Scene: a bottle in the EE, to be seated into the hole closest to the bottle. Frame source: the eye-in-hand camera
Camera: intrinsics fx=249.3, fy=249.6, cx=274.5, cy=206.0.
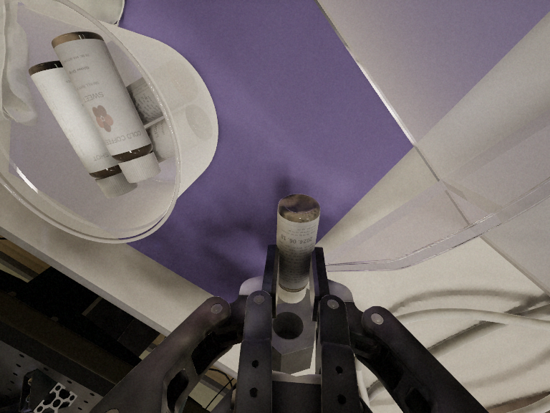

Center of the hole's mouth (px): (287, 324)
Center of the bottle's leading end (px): (291, 291)
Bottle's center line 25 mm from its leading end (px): (293, 268)
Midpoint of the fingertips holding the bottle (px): (294, 257)
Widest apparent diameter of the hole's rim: 31 px
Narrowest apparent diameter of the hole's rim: 27 px
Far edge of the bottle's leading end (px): (292, 279)
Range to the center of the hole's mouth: 22.1 cm
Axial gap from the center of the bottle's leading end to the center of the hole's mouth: 37 mm
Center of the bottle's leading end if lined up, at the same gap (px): (290, 291)
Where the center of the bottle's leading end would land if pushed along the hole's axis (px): (288, 324)

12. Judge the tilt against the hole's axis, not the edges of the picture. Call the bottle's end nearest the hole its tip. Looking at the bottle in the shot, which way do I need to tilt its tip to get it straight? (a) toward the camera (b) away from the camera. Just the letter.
a

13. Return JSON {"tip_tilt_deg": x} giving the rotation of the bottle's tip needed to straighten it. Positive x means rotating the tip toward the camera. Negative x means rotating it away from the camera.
{"tip_tilt_deg": 7.1}
